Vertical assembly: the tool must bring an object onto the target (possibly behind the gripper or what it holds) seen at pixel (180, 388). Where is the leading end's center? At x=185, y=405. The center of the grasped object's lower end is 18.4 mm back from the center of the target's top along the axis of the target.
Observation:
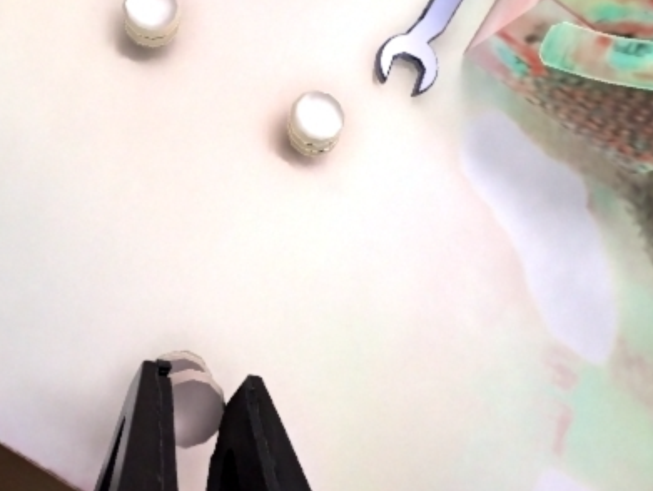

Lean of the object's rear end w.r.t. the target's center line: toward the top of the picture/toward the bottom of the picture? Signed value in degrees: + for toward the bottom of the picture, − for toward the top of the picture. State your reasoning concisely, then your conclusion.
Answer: Leading end at x=185, y=405
10 mm back along its center line: x=194, y=424
If it were straight, that would be at x=189, y=416
The difference has a component of 8.7 px toward the bottom of the picture
At about 5.24 px/mm, that's 8.7 / 5.24 = 1.7 mm
Its rear end leans asin(1.7 / 10) = 10° that way, so its leading end points toward the top of the picture
So: 10
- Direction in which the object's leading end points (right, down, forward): [-0.29, -0.05, 0.96]
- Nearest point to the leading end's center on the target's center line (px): x=185, y=405
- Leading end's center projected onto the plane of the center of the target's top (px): x=181, y=388
